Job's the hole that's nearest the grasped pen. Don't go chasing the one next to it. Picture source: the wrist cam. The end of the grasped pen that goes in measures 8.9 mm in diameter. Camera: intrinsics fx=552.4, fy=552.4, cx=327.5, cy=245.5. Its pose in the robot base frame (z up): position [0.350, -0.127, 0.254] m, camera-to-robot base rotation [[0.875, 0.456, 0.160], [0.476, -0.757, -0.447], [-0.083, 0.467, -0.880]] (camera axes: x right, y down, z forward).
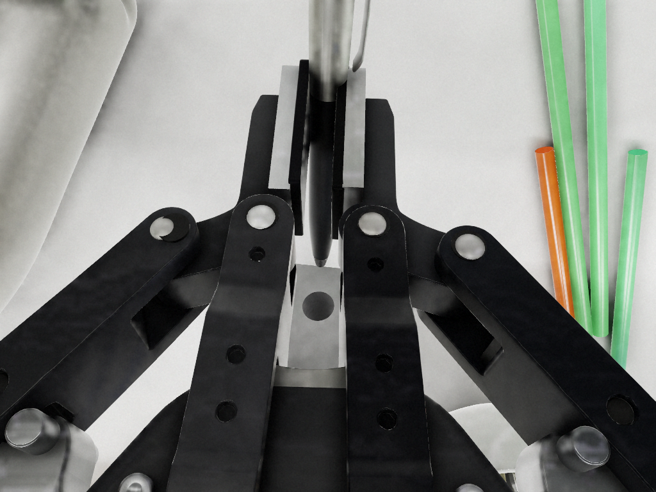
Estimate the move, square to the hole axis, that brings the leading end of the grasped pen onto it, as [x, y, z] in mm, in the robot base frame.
[-0.3, -4.1, 5.5]
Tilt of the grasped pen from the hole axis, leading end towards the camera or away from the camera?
towards
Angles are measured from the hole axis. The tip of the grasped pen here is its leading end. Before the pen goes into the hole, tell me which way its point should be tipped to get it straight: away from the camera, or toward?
Away
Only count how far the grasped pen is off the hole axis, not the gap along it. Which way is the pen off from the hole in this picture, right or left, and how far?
Right, 3.8 mm
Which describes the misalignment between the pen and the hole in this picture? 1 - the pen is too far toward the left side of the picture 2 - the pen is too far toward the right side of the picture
2
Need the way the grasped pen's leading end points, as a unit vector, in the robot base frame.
[0.36, -0.82, -0.45]
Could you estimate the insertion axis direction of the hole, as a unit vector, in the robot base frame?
[0.43, -0.73, -0.53]
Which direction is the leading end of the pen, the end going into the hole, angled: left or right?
left
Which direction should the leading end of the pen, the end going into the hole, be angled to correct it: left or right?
right
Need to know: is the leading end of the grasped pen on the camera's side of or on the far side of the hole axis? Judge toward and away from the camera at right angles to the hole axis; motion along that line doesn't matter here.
far side
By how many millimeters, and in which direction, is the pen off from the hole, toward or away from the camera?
5.7 mm away from the camera
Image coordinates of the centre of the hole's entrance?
[318, 306]
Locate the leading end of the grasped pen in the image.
[320, 263]
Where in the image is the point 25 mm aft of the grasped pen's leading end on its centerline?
[322, 221]
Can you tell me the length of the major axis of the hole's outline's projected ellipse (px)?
32
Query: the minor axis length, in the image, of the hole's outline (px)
29
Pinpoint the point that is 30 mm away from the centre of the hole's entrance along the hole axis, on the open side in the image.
[310, 269]
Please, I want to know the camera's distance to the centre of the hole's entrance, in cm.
21.4 cm
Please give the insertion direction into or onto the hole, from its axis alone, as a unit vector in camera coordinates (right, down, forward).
[0.07, 0.51, 0.86]
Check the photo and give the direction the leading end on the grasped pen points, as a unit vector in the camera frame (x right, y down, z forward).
[-0.03, 0.57, 0.82]
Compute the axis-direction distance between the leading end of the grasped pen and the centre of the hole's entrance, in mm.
22.0
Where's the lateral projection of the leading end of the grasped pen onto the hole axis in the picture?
[312, 280]
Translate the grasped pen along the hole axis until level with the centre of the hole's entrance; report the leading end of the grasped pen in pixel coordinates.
[325, 291]
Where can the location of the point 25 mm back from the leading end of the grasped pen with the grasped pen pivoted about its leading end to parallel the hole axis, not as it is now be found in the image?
[313, 226]
